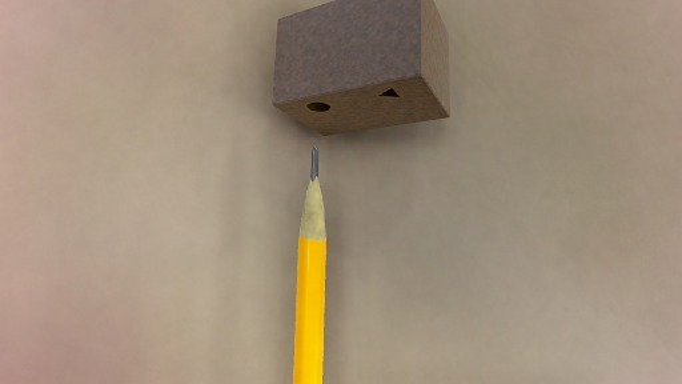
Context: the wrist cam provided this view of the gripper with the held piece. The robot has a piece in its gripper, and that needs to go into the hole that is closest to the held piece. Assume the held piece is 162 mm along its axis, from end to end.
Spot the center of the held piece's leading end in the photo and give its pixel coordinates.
[315, 146]
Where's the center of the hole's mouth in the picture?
[318, 107]
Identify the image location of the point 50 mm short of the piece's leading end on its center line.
[309, 332]
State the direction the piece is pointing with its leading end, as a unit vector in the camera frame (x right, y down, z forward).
[0.02, -0.98, 0.18]
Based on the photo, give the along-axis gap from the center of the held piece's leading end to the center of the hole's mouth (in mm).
15 mm
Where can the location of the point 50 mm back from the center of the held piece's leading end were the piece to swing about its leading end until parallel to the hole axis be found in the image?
[307, 332]
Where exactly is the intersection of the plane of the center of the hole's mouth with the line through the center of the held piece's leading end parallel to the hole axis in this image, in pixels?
[317, 96]
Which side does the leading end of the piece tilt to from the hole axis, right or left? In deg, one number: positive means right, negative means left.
-1
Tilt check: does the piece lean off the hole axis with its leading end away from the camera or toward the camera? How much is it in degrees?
0 deg
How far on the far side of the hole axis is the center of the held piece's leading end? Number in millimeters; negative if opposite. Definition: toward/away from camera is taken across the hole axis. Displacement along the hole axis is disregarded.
-8
